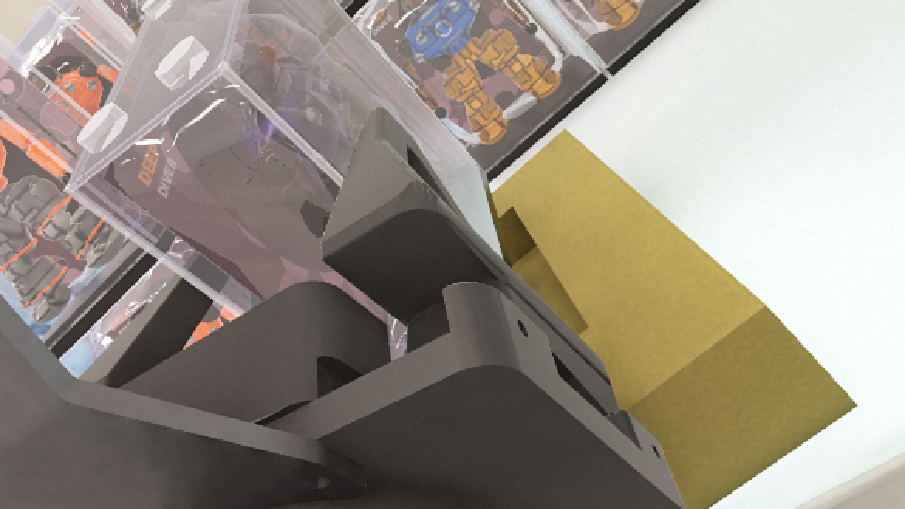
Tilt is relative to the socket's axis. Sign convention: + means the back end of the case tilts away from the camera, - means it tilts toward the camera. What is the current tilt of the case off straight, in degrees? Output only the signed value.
-15.0

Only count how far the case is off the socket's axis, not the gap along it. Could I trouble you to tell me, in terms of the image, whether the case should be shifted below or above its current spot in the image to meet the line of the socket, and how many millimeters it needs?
Above, 5.8 mm

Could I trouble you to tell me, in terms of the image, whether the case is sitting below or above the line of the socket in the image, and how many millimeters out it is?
Below, 5.8 mm

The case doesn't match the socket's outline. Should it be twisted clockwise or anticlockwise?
anticlockwise
